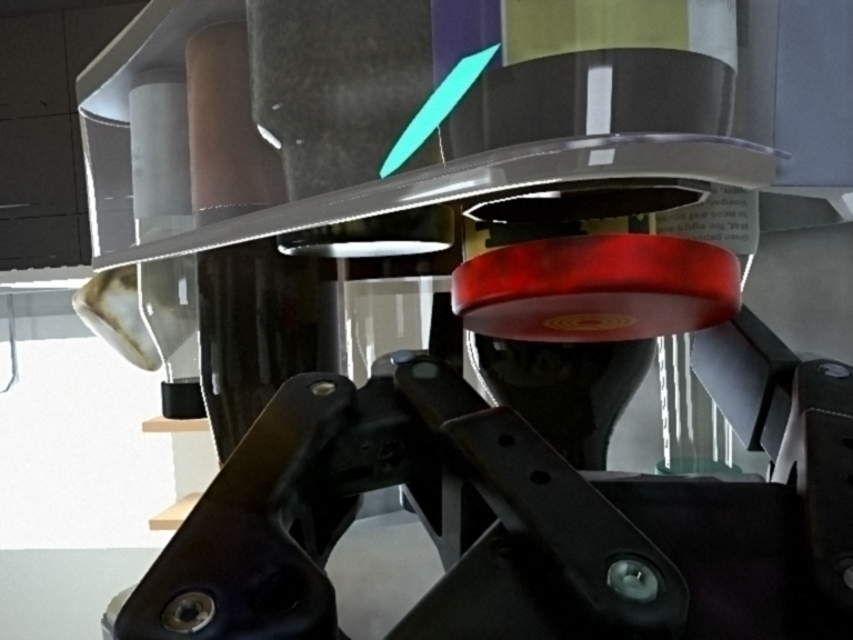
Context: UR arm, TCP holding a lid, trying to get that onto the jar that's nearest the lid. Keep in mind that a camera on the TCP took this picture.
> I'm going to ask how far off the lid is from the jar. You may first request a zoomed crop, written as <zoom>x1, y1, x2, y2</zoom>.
<zoom>320, 30, 820, 530</zoom>
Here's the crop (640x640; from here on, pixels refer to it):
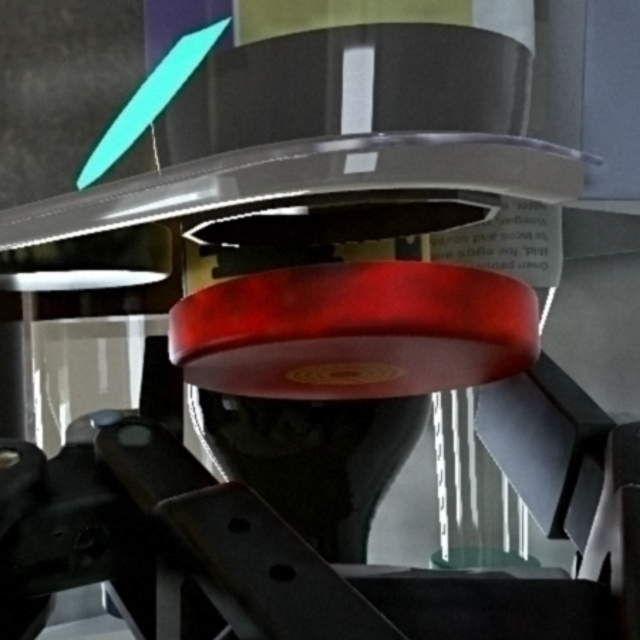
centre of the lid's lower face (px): (343,315)
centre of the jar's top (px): (335,229)
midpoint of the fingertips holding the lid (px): (323,370)
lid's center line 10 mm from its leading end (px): (345,369)
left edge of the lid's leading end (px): (171,323)
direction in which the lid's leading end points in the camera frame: [0.01, -0.98, 0.19]
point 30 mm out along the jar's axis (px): (341,387)
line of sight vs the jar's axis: 83 deg

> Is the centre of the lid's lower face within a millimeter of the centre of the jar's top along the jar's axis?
no
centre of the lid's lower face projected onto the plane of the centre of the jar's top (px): (339,225)
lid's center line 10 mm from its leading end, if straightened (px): (345,369)

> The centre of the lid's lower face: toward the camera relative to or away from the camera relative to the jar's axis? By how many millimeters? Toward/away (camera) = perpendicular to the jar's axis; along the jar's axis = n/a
Hard to tell from this view: probably between 8.0 mm toward and 2.0 mm away. I'd look again from closer, or from another side.

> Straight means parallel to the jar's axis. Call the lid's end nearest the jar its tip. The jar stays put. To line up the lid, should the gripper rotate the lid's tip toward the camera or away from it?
Rotate the tip 13° toward the camera.

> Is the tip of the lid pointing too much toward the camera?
No
